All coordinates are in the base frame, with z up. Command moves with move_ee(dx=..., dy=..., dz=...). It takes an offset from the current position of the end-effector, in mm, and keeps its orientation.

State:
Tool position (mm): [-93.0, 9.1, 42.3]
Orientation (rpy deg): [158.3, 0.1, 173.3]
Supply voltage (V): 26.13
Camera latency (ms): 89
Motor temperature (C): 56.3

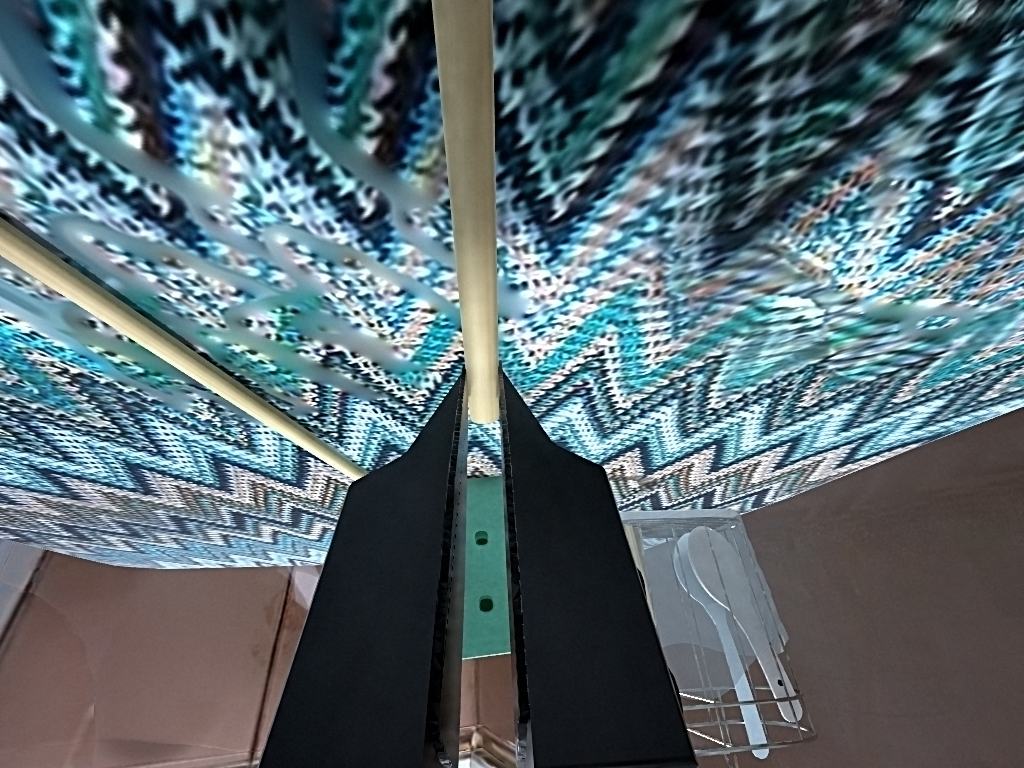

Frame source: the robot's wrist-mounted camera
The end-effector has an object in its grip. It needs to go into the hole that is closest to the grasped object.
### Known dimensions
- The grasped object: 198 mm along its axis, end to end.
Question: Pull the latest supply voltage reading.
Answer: 26.13 V
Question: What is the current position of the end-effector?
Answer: [-93.0, 9.1, 42.3]
